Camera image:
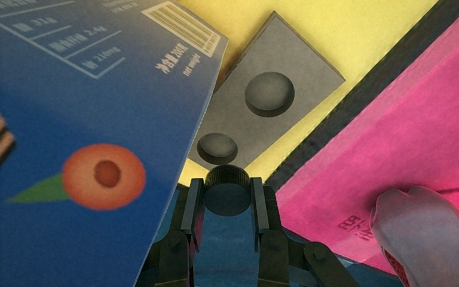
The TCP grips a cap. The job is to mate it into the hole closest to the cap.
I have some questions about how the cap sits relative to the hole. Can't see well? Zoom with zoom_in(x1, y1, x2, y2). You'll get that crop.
zoom_in(160, 100, 300, 240)
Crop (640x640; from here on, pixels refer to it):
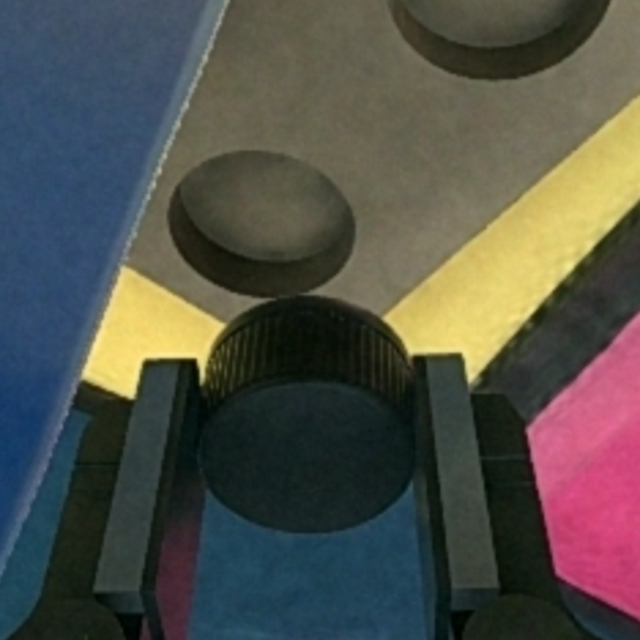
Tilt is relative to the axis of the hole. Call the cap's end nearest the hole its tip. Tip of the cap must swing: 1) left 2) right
2
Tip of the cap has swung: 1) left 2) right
1
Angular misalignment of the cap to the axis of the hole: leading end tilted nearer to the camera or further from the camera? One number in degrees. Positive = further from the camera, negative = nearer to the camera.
6
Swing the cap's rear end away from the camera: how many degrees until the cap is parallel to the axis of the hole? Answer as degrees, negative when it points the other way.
6
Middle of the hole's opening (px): (261, 228)
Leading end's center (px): (309, 376)
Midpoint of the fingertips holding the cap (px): (305, 436)
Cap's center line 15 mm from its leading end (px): (306, 451)
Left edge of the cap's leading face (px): (206, 363)
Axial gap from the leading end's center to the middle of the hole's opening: 33.1 mm
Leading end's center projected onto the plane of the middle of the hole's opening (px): (327, 233)
